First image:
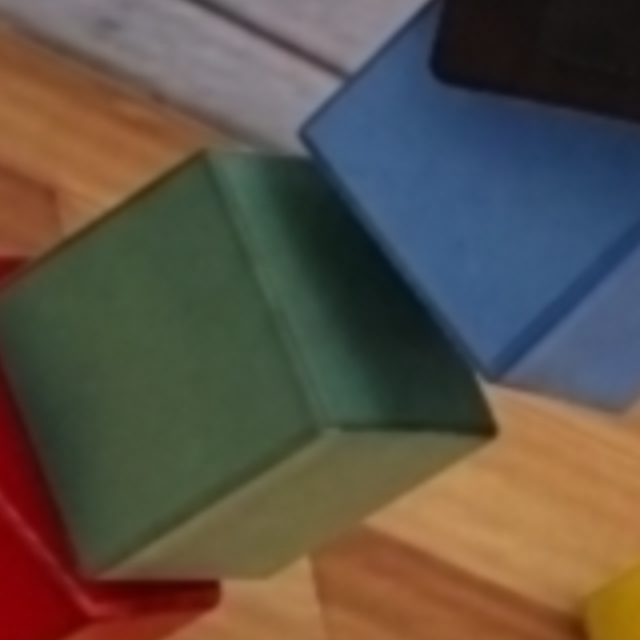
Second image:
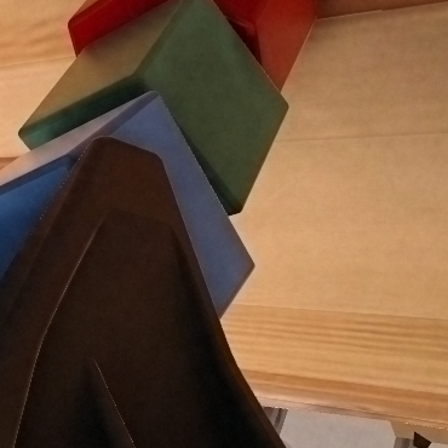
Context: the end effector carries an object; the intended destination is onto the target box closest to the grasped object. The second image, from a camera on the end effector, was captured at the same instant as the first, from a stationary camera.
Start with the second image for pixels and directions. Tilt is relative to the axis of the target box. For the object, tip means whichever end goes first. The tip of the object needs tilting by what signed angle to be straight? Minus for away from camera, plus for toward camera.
+14°
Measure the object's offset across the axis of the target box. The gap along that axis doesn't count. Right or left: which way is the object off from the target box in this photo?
It's off to the right.
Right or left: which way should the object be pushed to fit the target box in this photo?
It should be pushed to the left.
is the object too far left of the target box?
no
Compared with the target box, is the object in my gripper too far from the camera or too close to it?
It's too close to the camera.
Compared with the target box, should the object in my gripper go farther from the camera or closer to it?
It should go farther from the camera.
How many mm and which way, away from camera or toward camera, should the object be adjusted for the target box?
2.4 mm away from the camera.
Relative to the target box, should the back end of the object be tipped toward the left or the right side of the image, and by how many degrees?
Toward the right side, 9 degrees
